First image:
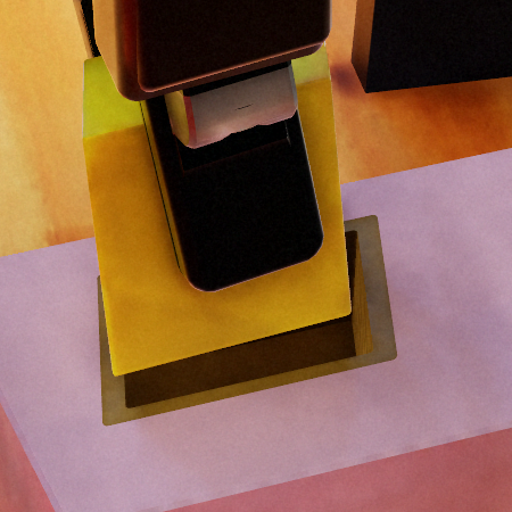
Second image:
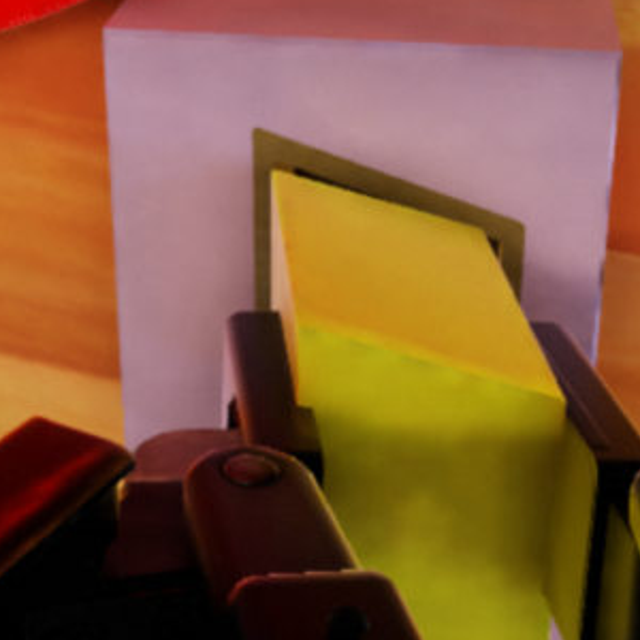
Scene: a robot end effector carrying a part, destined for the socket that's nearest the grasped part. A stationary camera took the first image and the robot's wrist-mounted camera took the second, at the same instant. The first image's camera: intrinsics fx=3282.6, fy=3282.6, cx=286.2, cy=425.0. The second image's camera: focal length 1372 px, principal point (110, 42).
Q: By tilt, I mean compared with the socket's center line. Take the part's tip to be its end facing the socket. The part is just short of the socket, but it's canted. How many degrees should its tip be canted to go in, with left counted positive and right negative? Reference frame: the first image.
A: +7°
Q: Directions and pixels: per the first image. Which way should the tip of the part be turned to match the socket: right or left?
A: Left
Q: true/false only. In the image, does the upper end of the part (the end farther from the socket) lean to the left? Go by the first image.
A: true
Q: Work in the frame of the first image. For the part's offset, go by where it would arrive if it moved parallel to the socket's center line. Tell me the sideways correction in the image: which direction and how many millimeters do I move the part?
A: Right, 2.4 mm
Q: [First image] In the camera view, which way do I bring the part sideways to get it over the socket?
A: To the right
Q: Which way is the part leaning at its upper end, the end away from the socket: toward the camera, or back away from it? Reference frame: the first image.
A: Back away from it
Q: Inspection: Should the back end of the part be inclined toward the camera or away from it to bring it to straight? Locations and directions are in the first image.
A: The back end should be inclined 11° toward the camera.
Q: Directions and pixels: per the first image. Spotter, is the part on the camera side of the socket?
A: Yes
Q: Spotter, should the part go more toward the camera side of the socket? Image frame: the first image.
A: No
